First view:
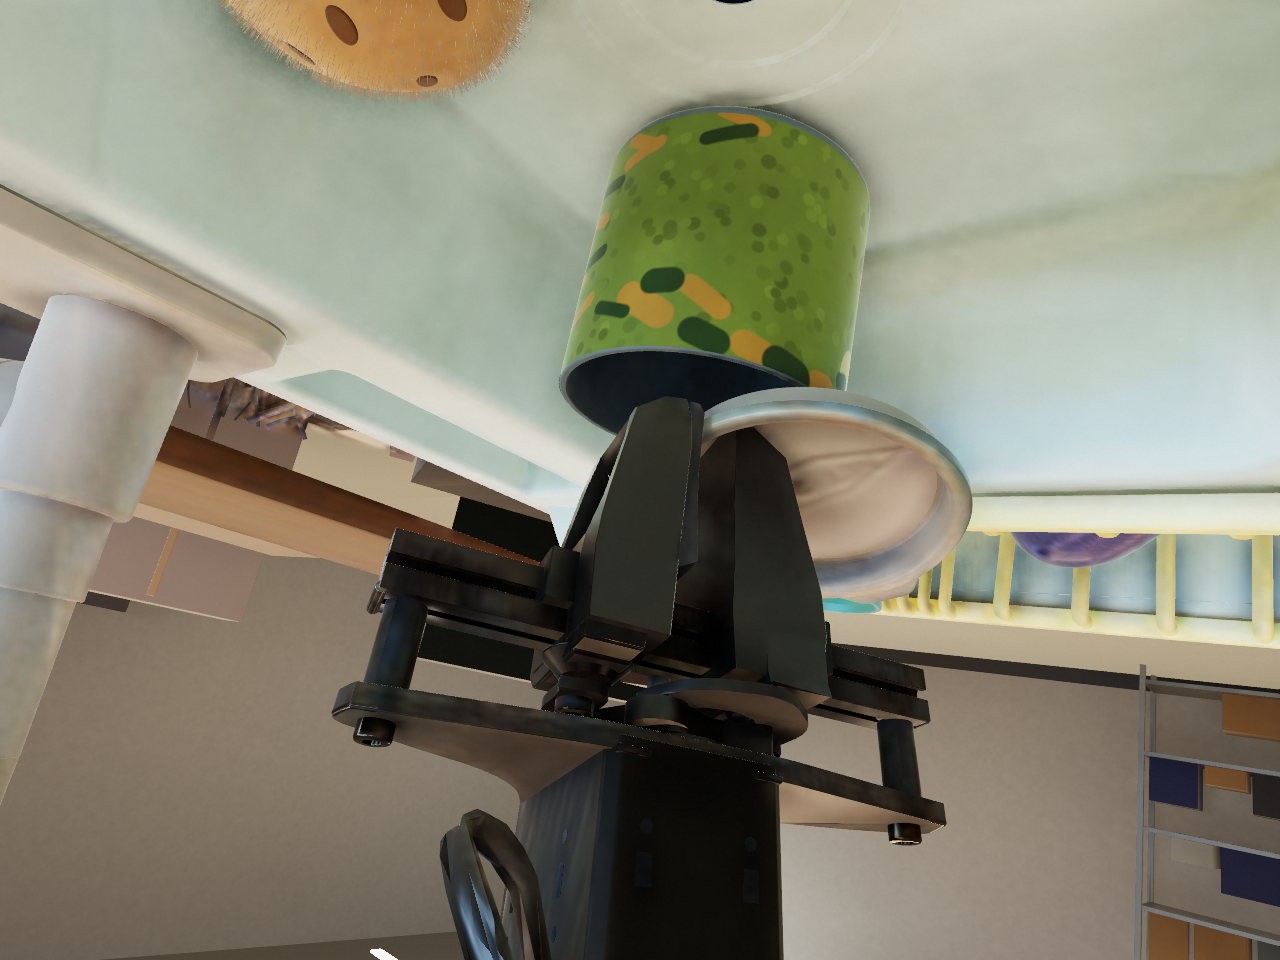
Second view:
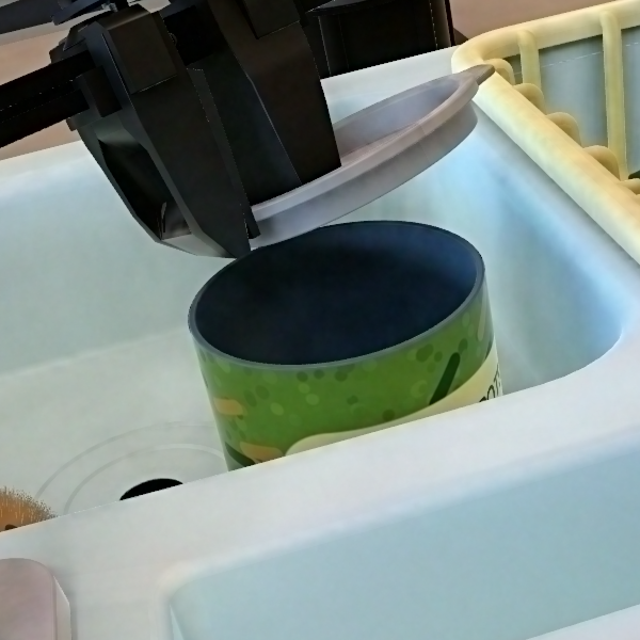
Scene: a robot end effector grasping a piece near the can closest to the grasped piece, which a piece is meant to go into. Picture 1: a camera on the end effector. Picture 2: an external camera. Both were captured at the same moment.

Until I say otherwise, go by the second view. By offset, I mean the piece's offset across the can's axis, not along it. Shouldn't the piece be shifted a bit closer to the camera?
Yes

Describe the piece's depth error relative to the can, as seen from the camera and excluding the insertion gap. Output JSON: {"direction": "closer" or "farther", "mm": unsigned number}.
{"direction": "farther", "mm": 23.9}

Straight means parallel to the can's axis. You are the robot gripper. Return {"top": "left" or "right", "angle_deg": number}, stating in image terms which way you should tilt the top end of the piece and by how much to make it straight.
{"top": "right", "angle_deg": 16}

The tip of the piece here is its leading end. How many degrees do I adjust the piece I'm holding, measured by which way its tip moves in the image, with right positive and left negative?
-16°

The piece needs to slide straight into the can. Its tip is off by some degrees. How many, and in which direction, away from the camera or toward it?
12 degrees, toward the camera.

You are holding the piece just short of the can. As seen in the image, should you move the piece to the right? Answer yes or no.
No

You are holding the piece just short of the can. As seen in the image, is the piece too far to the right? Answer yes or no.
Yes

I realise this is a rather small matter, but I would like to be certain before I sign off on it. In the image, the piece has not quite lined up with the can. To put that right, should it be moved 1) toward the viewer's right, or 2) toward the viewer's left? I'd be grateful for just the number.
2
